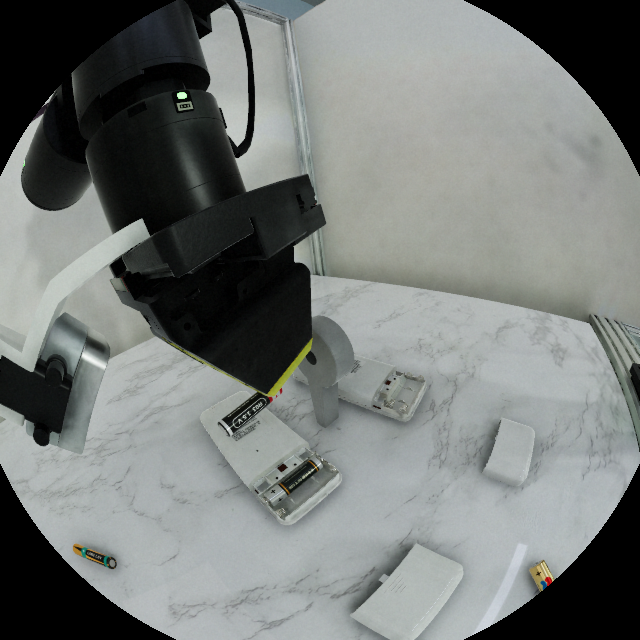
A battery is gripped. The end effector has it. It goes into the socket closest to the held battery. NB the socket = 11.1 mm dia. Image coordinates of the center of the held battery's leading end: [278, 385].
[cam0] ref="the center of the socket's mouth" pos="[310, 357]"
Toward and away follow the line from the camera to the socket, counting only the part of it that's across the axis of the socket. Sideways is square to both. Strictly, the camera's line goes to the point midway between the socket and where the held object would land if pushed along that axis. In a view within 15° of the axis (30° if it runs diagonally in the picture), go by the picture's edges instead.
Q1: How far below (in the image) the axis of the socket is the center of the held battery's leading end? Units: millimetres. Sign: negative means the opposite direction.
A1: 4
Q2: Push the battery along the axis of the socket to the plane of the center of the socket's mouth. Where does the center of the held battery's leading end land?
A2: [311, 364]
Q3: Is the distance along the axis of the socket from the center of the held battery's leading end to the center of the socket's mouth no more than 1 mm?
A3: No
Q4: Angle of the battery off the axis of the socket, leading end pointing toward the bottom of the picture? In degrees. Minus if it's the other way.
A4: -6
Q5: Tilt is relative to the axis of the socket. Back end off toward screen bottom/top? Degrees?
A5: Toward screen bottom, 6°
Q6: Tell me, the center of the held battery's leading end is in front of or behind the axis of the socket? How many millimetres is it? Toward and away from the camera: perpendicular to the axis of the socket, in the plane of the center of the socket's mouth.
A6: Behind, 4 mm
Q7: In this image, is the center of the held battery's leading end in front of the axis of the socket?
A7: No
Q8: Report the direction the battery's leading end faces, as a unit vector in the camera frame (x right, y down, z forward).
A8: [0.58, -0.40, 0.71]
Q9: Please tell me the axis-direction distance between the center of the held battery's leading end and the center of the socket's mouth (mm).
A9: 28 mm
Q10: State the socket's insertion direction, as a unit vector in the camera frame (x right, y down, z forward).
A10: [0.71, -0.36, 0.61]
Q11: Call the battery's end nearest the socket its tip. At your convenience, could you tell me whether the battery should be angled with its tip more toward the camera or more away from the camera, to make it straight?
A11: Toward
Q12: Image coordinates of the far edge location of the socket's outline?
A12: [307, 359]
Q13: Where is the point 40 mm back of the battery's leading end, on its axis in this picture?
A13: [229, 425]
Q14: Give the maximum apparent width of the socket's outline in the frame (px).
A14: 17 px
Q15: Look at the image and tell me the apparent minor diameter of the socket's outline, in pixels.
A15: 9 px
